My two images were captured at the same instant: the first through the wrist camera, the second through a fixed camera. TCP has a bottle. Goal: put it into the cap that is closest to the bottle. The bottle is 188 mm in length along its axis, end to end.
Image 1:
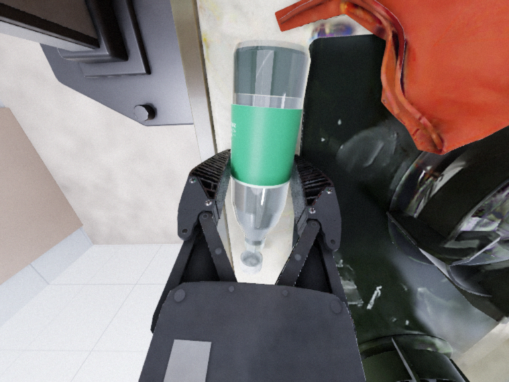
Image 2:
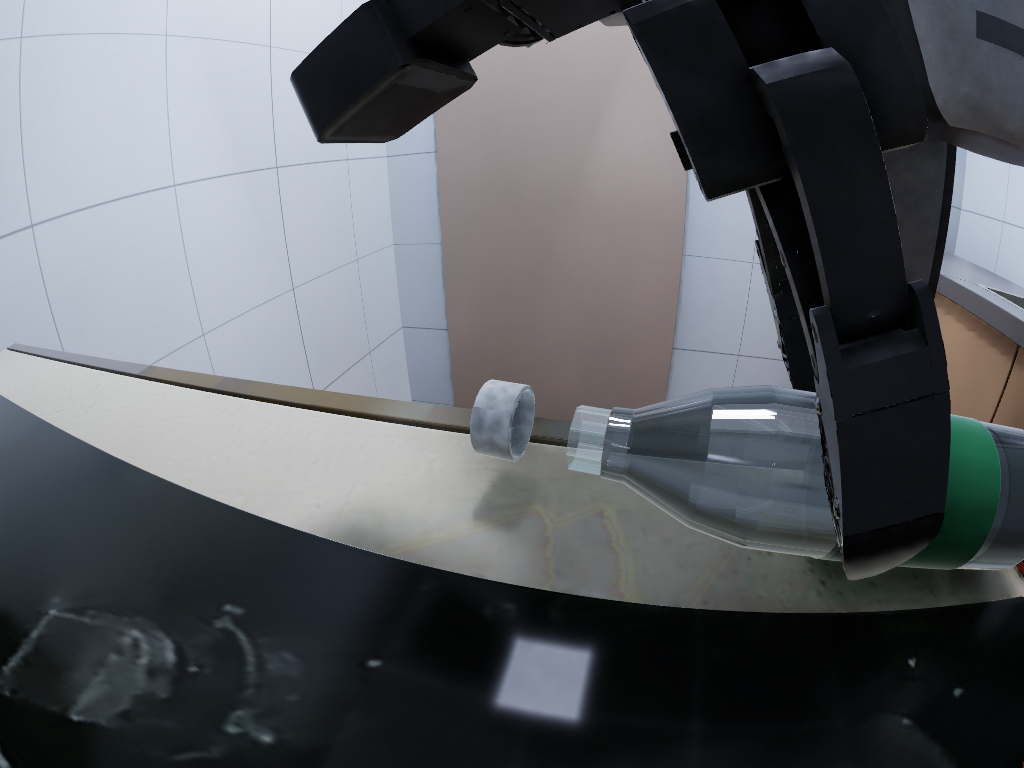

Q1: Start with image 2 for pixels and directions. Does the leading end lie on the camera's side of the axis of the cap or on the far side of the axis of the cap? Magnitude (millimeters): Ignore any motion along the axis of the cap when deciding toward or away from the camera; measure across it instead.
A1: Camera's side, 1.5 mm
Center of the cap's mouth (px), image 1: x=251, y=257
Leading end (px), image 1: x=254, y=245
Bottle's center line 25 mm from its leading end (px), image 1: x=255, y=229
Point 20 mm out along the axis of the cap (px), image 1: x=252, y=245
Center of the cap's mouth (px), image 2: x=522, y=423
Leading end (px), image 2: x=574, y=436
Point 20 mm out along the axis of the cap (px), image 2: x=575, y=433
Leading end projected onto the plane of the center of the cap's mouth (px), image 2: x=521, y=426
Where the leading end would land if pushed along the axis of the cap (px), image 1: x=253, y=257
